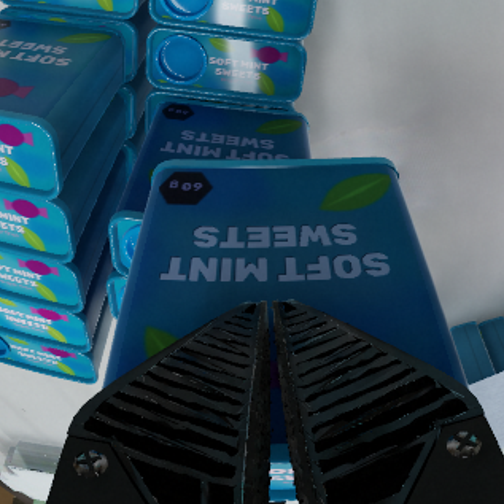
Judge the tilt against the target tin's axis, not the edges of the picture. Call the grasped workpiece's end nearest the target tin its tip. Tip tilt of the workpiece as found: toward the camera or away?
As found, the tip is tilted 3° toward the camera.
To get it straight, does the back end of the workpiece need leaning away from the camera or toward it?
Toward the camera
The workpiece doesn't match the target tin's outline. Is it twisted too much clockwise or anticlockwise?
anticlockwise
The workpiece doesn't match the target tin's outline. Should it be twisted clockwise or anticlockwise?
clockwise
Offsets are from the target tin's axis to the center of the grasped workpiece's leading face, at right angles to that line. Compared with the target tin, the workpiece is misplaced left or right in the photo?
Right
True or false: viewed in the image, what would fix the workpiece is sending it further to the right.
False
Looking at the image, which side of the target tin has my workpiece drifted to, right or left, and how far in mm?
Right, 24.8 mm
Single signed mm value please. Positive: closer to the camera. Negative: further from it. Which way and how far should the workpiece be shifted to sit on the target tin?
5.8
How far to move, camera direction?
5.8 mm toward the camera.
